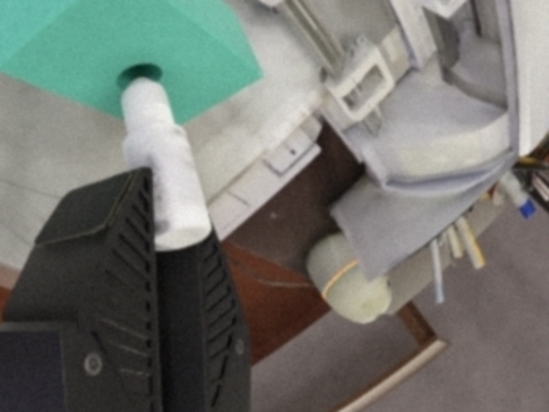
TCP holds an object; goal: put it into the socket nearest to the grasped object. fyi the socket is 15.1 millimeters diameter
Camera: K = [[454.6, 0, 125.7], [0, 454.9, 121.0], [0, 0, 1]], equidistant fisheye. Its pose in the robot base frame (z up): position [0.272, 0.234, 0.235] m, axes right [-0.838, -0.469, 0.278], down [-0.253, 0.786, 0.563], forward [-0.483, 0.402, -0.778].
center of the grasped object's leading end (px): (140, 83)
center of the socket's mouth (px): (139, 78)
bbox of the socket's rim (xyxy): [116, 63, 162, 91]
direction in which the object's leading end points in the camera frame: [-0.17, -0.81, 0.55]
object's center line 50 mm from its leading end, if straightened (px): (183, 236)
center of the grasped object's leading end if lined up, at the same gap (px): (140, 83)
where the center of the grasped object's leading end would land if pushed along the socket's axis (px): (138, 78)
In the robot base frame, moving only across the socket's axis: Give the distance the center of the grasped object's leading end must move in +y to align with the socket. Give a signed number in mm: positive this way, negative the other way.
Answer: -0.3
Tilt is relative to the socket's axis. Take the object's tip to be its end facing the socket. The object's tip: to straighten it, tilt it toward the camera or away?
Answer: Toward, by 6°.
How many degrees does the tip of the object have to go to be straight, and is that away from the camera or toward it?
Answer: 6°, toward the camera
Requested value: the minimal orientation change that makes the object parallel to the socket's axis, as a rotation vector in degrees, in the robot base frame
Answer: [-3, -5, 2]
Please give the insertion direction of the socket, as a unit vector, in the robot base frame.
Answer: [0.17, -0.38, -0.91]
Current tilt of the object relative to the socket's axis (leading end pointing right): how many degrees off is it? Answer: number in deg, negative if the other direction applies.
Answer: 2
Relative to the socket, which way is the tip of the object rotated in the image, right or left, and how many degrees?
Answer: Right, 2 degrees
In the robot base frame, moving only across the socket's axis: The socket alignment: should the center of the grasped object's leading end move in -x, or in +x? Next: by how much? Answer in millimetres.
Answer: -x, 0.1 mm
